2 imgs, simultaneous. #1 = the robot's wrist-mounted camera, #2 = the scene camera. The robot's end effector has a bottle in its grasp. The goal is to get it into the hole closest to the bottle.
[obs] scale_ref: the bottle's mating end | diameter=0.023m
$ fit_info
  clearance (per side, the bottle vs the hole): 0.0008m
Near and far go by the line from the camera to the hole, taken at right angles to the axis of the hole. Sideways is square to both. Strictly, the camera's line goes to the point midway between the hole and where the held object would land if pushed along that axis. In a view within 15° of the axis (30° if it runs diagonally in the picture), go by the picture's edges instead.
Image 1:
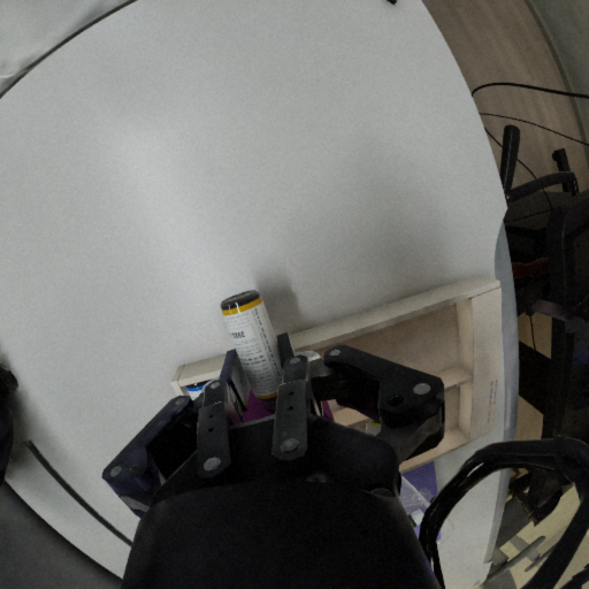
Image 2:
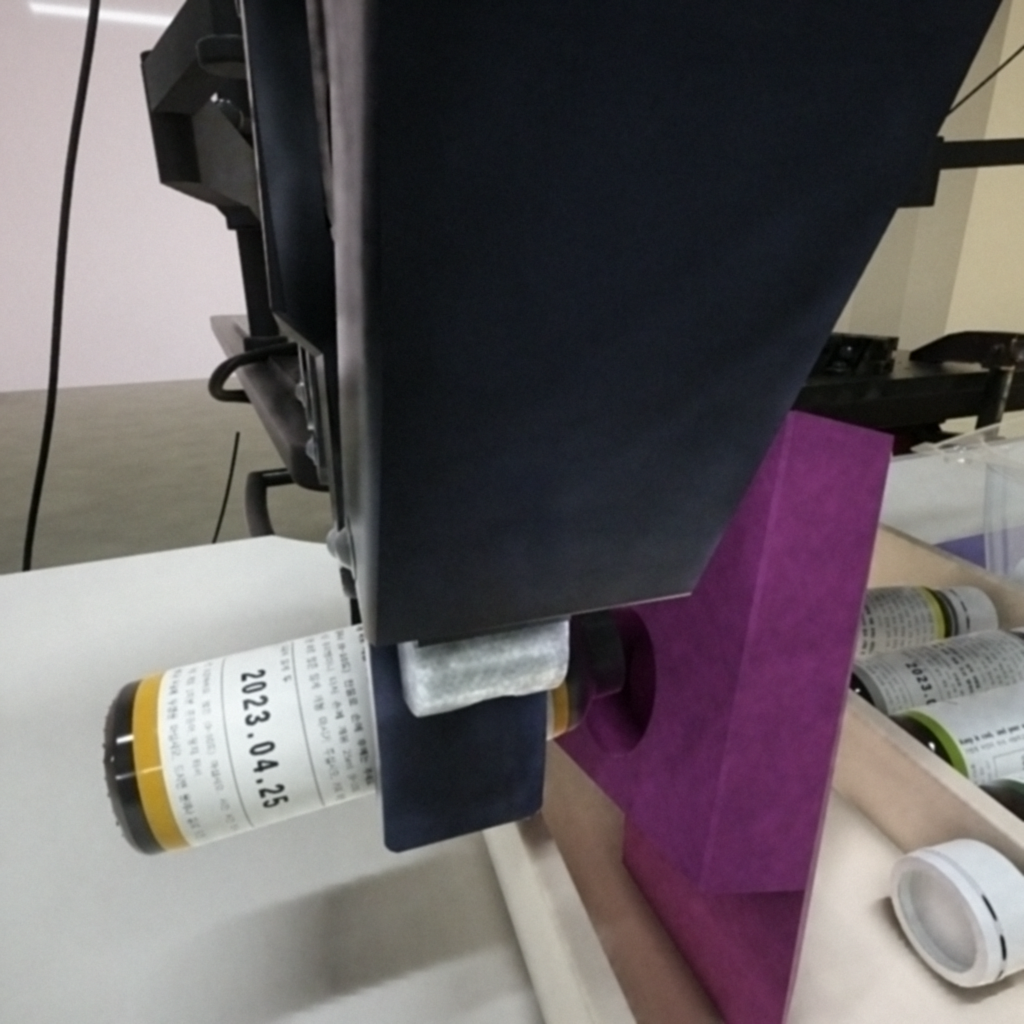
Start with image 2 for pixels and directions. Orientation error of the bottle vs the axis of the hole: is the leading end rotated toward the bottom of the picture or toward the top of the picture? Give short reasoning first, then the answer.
Leading end at (603, 642)
50 mm back along its center line: (281, 728)
If it were straight, that would be at (278, 610)
The difference has a component of 120.6 px toward the bottom of the picture
At about 7.43 px/mm, that's 120.6 / 7.43 = 16.2 mm
Its back end leans asin(16.2 / 50) = 19° that way, so its leading end points toward the top of the picture
Answer: up
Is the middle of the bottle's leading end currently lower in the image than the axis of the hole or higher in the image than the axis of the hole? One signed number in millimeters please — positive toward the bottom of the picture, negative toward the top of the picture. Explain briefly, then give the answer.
Leading end at (603, 642), hole at (615, 678)
Gap along the axis ≈ 5.3 mm
Pushed straight in, it lands at (631, 644)
Its miss has a component of 35.3 px toward the top of the picture
Scale that way ≈ 6.17 px/mm
Offset = 35.3 / 6.17 = 5.7 mm
Answer: -5.7
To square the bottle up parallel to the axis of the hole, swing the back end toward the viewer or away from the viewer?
toward
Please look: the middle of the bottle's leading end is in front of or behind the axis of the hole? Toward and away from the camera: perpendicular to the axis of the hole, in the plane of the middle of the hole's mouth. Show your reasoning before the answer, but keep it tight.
Image 2: leading end at (603, 642), hole at (615, 678)
Image 1: leading end at (278, 402), hole at (281, 398)
Let g be the gap along the axis, d the offset away from image 2's camera, and s the offset downward in image 2
s ≈ -5.7 mm
In image 2 it looks 2.2 mm out along the axis: 0.87 g + 0.5 d + 0.01 s = 2.2
In image 1 it looks -2.6 mm across the axis (right is positive): 0.95 d - 0.32 s = -2.6
Solving: g = 5.3 mm, d = -4.7 mm
Answer: in front
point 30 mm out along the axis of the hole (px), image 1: (267, 367)
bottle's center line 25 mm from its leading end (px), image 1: (264, 367)
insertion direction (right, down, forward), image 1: [0.23, 0.82, 0.52]
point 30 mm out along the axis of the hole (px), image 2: (443, 665)
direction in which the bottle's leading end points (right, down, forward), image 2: [0.95, -0.20, 0.25]
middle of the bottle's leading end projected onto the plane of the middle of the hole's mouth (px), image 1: (280, 407)
